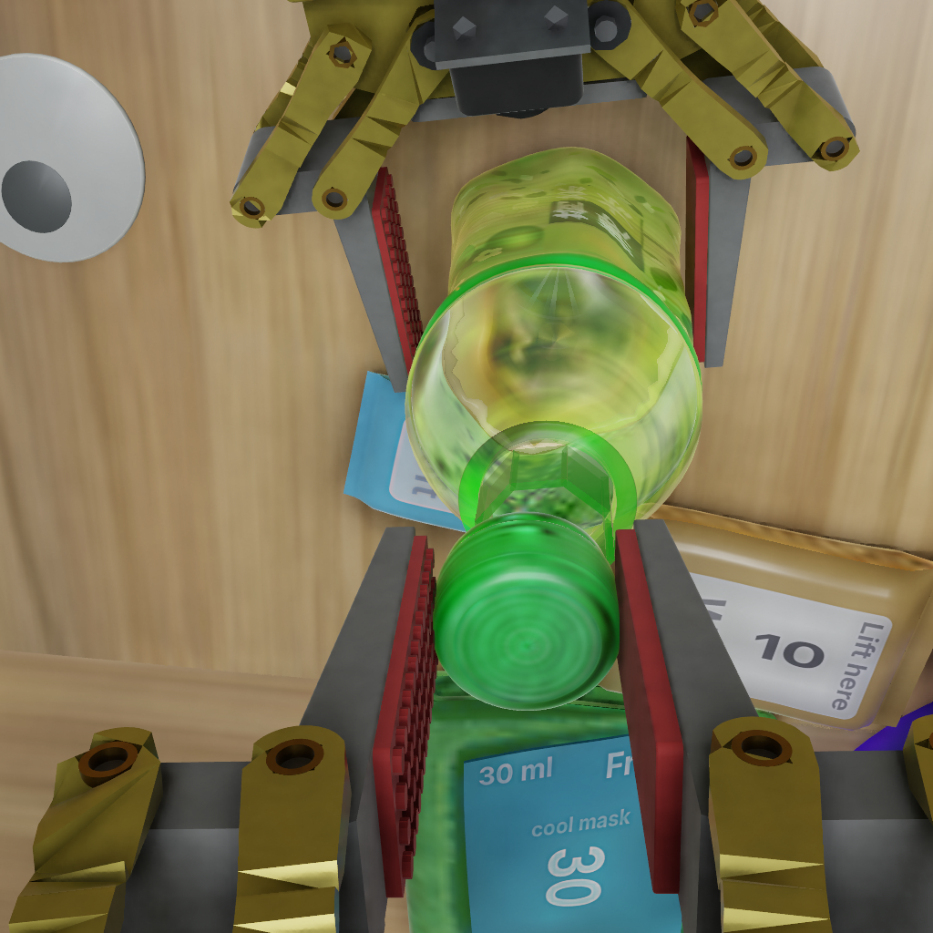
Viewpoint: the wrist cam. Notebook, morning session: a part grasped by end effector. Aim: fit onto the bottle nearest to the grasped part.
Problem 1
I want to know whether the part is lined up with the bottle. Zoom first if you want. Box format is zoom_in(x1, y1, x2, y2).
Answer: zoom_in(400, 320, 730, 650)
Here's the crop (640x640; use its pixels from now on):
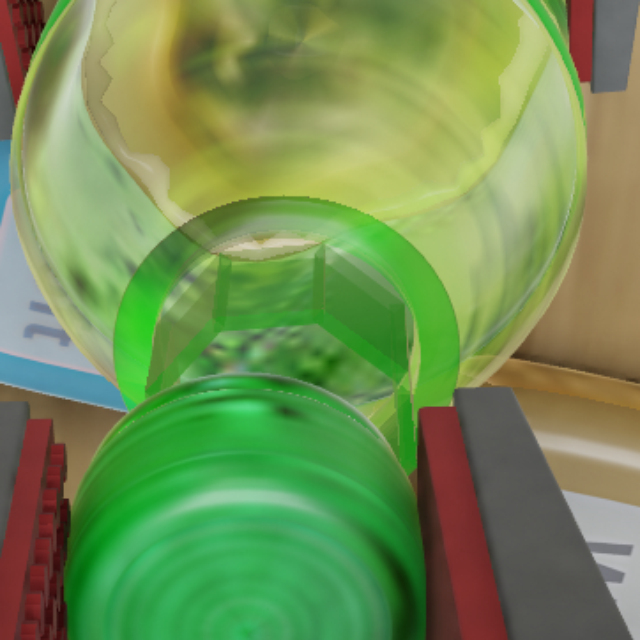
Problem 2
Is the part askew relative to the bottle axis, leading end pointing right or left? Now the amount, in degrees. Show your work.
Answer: Leading end at [243, 508]
10 mm back along its center line: [245, 578]
If it were straight, that would be at [238, 572]
The difference has a component of 7.6 px right
At about 12.18 px/mm, that's 7.6 / 12.18 = 0.6 mm
Its rear end leans asin(0.6 / 10) = 3° that way, so its leading end points left
Answer: Left, 3 deg
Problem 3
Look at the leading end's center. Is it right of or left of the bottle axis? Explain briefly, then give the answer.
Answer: Leading end at [243, 508], bottle at [281, 429]
Gap along the axis ≈ 4.7 mm
Pushed straight on, it lands at [245, 480]
Its miss has a component of 31.7 px left
Scale that way ≈ 11.42 px/mm
Offset = 31.7 / 11.42 = 2.8 mm
Answer: Left
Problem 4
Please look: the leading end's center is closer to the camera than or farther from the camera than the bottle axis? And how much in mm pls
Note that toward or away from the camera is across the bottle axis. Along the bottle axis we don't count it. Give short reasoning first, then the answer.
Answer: Leading end at [243, 508], bottle at [281, 429]
Gap along the axis ≈ 4.7 mm
Pushed straight on, it lands at [245, 480]
Its miss has a component of 52.6 px farther from the camera
Scale that way ≈ 9.85 px/mm
Offset = 52.6 / 9.85 = 5.3 mm
Answer: Farther, 5.3 mm
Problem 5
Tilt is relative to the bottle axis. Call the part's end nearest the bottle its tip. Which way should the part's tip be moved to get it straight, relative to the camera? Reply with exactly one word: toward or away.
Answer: away
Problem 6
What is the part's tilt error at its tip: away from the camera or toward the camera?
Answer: The tip is off by 3° toward the camera.
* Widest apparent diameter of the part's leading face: 325 px
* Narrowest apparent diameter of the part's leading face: 265 px
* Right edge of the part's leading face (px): [406, 514]
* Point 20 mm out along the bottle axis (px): [274, 555]
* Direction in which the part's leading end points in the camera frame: [0.03, -0.49, 0.87]
